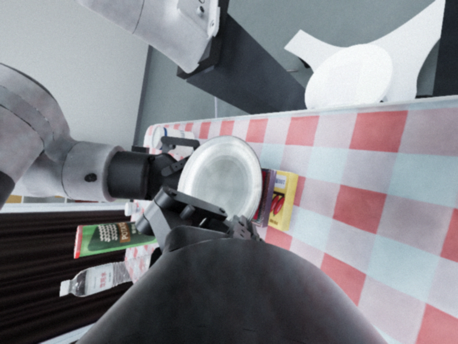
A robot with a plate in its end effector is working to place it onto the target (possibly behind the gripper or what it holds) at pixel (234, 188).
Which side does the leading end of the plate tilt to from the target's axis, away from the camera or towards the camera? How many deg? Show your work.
If it were straight, the plate would be seen about 50° from end-on
It's seen about 42° from end-on
Its tail end leans 50 - 42 = 8° towards the camera, so its leading end points away from the camera
Answer: Away, 8 deg

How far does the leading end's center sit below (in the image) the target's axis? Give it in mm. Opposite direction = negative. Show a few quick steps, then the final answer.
Leading end at (219, 189), target at (234, 188)
Gap along the axis ≈ 46.3 mm
Pushed straight on, it lands at (243, 190)
Its miss has a component of 0.9 px down in the image
Scale that way ≈ 0.66 px/mm
Offset = 0.9 / 0.66 = 1.4 mm
Answer: +1.4

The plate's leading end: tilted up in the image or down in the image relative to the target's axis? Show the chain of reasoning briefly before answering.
Leading end at (219, 189)
10 mm back along its center line: (214, 187)
If it were straight, that would be at (213, 188)
The difference has a component of 1.2 px up in the image
At about 0.79 px/mm, that's 1.2 / 0.79 = 1.5 mm
Its tail end leans asin(1.5 / 10) = 9° that way, so its leading end points down in the image
Answer: Down
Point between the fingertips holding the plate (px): (241, 229)
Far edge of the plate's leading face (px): (193, 186)
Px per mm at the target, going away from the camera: 0.4
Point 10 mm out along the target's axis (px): (229, 188)
